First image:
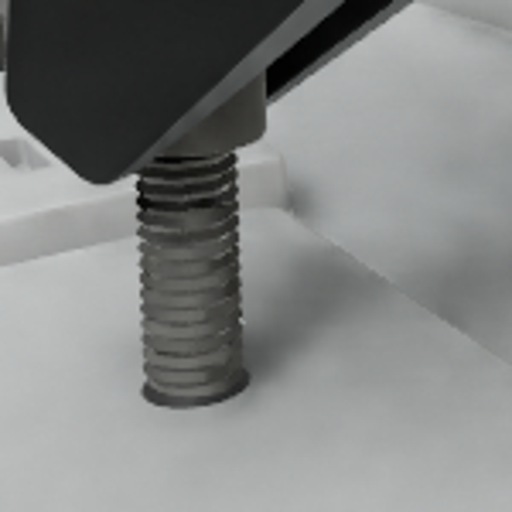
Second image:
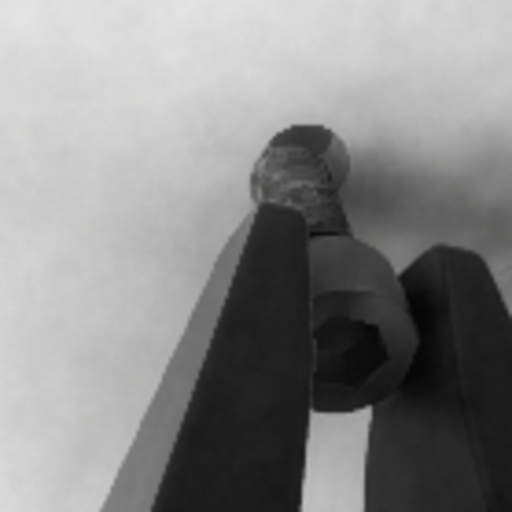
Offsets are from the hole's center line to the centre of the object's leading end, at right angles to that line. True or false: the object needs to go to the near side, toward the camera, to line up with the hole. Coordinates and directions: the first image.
False
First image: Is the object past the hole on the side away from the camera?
No
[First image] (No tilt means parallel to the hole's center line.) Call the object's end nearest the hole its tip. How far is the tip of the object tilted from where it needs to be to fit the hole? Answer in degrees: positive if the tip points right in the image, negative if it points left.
-5°
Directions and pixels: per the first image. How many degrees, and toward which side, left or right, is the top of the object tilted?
5 degrees, right
